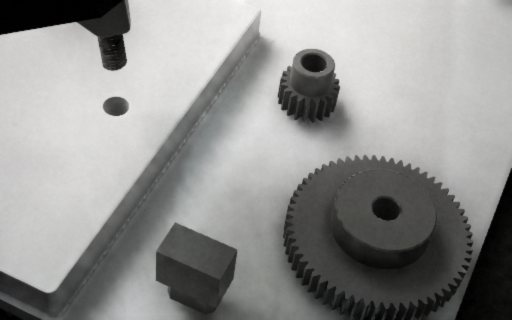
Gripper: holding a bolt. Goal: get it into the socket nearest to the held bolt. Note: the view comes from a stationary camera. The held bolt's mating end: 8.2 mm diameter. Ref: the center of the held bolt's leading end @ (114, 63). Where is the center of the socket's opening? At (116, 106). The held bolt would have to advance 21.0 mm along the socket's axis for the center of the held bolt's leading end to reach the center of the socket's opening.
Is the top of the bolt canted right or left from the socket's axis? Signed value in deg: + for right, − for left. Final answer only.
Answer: -6.3
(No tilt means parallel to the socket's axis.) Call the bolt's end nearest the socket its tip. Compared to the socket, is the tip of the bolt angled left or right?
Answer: Right.
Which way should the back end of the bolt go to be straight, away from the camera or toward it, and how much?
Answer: Toward the camera, 4.5 degrees.
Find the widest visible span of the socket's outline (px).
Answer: 26 px
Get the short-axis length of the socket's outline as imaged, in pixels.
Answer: 19 px
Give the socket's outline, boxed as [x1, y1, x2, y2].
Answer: [103, 96, 129, 115]
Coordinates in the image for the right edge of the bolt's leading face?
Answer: (127, 62)
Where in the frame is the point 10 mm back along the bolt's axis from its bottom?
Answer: (110, 39)
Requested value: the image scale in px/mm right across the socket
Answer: 2.9
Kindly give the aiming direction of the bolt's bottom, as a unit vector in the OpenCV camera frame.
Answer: [0.02, 0.69, 0.72]
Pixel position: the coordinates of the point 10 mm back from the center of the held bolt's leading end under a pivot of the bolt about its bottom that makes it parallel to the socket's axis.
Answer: (114, 41)
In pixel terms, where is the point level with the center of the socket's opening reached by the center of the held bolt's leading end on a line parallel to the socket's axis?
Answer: (116, 106)
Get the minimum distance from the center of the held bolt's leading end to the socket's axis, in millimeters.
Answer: 0 mm
